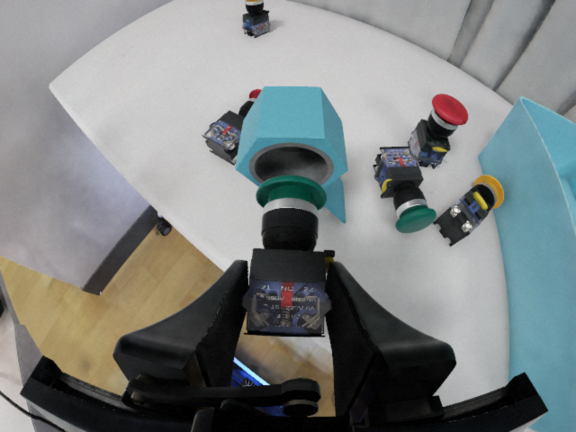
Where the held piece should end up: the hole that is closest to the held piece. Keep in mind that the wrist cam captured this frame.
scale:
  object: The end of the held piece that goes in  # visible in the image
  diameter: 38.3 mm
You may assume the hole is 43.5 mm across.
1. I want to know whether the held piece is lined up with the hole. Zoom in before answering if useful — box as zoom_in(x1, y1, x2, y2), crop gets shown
zoom_in(190, 70, 500, 380)
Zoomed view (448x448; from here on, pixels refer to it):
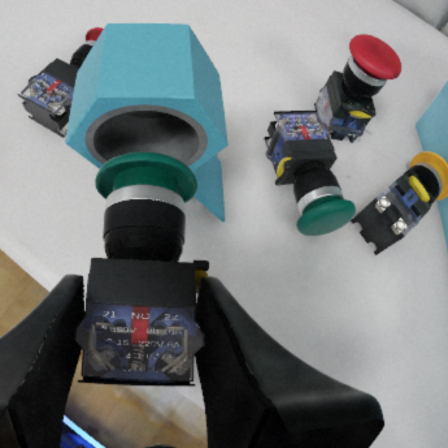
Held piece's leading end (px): (146, 174)
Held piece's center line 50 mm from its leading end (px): (139, 306)
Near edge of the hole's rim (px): (147, 110)
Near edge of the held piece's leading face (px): (147, 148)
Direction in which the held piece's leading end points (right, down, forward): [0.05, -0.90, 0.43]
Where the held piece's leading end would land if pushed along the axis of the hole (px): (147, 139)
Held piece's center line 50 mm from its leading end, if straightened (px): (142, 307)
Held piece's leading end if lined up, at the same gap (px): (145, 179)
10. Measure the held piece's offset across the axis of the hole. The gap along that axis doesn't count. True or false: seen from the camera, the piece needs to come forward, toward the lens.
False
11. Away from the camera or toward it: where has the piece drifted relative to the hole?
Toward it
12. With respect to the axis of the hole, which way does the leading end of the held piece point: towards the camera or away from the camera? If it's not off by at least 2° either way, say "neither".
neither
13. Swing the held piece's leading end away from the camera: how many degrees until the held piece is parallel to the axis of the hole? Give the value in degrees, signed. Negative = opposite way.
-1
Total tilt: 2°
